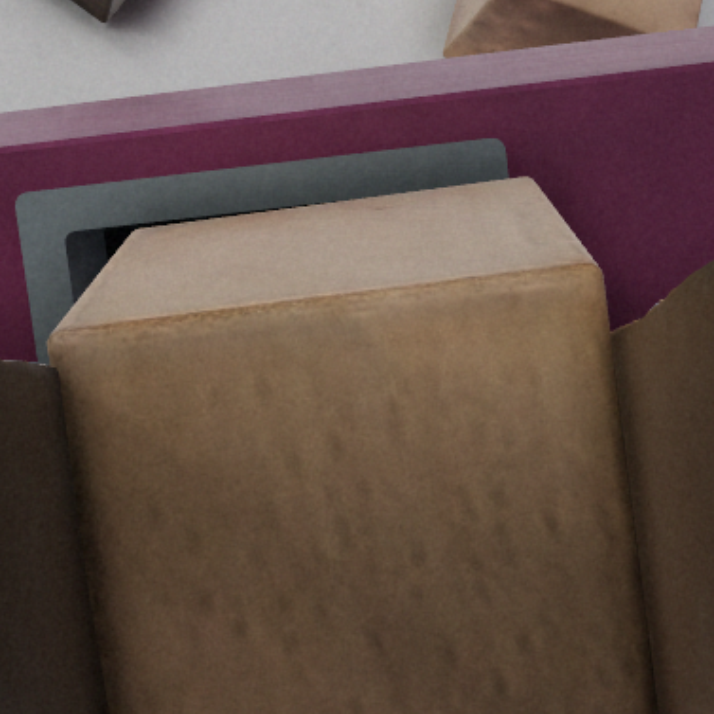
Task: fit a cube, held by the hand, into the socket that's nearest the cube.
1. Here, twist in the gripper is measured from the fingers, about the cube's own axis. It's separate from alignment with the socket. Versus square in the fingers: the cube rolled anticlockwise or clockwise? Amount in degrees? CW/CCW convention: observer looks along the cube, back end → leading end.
1° anticlockwise

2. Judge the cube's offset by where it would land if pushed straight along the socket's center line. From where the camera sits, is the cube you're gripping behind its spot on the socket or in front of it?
In front

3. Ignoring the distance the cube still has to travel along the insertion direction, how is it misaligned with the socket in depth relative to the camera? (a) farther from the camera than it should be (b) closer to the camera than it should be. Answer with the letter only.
b

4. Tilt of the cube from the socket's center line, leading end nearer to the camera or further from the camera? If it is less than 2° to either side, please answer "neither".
neither

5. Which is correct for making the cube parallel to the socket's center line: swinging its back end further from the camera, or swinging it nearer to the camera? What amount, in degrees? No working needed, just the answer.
1° nearer

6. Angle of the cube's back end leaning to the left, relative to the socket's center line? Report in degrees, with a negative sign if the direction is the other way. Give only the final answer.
0

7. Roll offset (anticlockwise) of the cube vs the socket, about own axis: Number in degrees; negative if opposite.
1
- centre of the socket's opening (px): (285,402)
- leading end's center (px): (357,395)
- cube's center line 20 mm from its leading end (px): (356,495)
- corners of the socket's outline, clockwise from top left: (63,232), (462,186), (506,573), (116,607)
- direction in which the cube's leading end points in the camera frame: [0.09, -0.12, 0.99]

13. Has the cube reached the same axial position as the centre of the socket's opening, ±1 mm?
no
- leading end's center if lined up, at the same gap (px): (282,421)
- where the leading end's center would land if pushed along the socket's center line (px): (356,378)
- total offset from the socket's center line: 6.0 mm
